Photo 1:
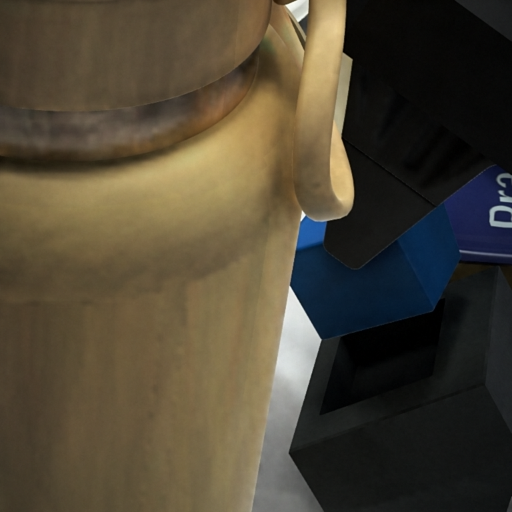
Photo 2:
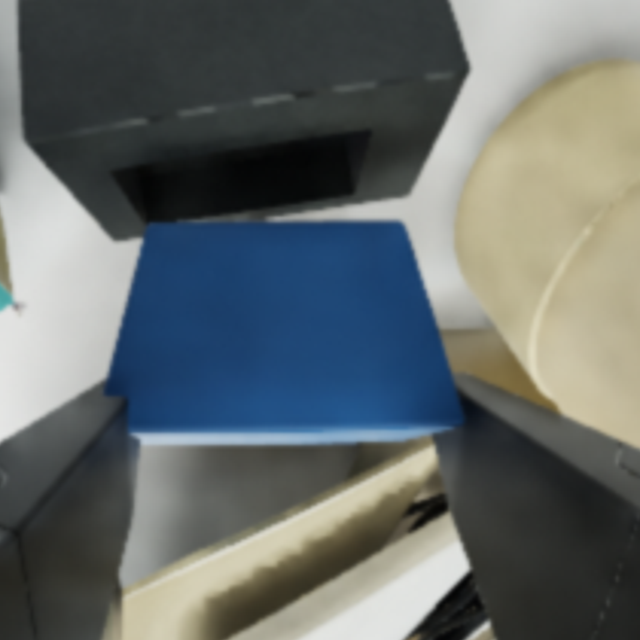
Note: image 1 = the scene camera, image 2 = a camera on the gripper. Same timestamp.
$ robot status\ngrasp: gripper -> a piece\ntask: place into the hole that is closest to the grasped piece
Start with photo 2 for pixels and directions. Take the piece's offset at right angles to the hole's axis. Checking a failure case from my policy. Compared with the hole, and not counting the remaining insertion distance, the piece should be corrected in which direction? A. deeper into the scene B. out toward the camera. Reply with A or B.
A

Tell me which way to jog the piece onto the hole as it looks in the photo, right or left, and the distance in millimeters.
Left, 2.1 millimeters

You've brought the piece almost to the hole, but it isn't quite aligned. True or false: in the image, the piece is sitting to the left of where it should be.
False

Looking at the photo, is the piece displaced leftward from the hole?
No

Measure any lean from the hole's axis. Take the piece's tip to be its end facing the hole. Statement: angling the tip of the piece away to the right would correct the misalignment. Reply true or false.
false

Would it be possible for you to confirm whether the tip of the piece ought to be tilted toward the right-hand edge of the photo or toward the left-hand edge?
It ought to be tilted toward the left-hand edge.

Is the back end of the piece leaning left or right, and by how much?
Left, 7°

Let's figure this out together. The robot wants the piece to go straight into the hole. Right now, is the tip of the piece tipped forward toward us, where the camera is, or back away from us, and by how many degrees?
Back away from us, 4 degrees.
